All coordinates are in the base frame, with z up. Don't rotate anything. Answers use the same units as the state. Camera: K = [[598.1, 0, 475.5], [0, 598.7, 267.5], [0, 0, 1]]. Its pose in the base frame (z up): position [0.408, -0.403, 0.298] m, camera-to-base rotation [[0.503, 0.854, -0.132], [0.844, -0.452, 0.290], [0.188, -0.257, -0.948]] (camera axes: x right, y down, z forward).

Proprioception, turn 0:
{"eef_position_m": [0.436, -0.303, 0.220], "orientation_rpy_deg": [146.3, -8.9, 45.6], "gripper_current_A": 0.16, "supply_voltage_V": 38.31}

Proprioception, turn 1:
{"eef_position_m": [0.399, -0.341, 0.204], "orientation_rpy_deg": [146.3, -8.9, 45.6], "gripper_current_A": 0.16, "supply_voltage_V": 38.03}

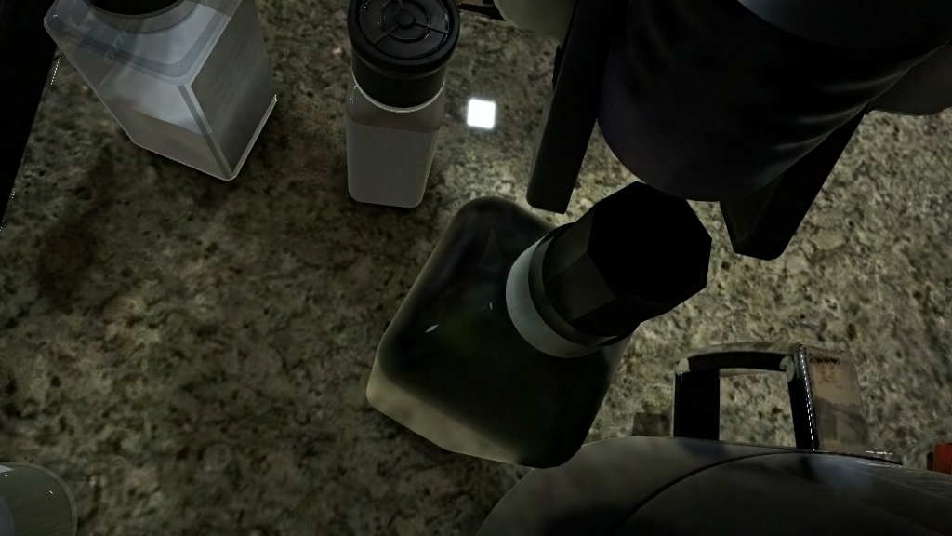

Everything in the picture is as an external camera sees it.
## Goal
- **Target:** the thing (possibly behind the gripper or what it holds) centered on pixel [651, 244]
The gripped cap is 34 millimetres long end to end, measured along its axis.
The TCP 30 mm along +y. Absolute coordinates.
[0.399, -0.311, 0.204]

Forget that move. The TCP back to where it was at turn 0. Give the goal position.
[0.436, -0.303, 0.220]
